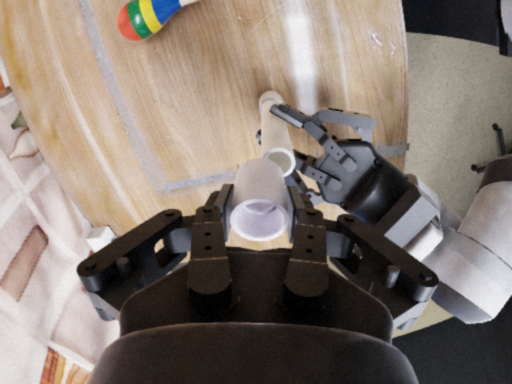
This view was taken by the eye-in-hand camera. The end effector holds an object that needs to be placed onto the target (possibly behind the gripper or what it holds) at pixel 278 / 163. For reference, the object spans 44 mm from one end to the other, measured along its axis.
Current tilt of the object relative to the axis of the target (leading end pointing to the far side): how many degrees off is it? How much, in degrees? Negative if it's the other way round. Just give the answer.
-0.8

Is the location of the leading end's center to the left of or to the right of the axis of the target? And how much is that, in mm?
left, 14 mm

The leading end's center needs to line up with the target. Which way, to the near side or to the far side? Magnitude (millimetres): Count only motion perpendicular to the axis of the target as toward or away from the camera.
near side, 1 mm

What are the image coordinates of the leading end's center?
(260, 178)

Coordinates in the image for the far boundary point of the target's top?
(278, 178)

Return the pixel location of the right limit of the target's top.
(295, 163)

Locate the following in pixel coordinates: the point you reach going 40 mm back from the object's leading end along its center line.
(259, 217)

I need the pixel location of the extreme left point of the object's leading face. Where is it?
(236, 179)

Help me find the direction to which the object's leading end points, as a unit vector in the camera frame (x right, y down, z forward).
[0.02, -0.60, 0.80]

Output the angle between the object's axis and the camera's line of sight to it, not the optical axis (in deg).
33.8 degrees

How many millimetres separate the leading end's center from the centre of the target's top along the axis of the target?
18 mm

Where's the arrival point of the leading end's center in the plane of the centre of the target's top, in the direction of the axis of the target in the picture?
(260, 165)

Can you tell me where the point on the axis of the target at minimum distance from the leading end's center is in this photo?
(279, 176)

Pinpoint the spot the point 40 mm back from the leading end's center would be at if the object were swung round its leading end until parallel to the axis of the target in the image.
(259, 216)
